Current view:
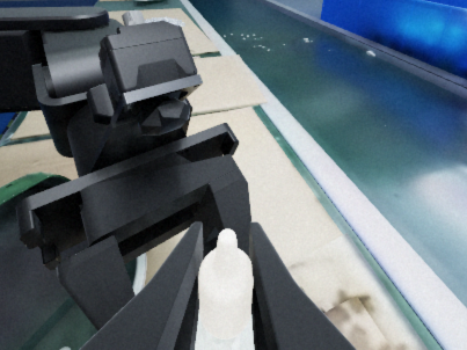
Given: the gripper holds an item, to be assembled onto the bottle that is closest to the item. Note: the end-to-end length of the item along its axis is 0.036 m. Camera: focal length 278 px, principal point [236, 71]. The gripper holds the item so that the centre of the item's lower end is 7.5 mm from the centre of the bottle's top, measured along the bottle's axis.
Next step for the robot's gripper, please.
Move the item 2 mm left and 2 mm to the near side. Then push it straight on.
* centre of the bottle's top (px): [220, 324]
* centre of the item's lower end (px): [225, 305]
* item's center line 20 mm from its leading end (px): [224, 268]
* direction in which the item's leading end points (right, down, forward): [0.00, 0.90, 0.44]
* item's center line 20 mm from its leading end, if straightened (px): [225, 266]
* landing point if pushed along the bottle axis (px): [225, 317]
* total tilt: 2 degrees
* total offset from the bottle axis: 2 mm
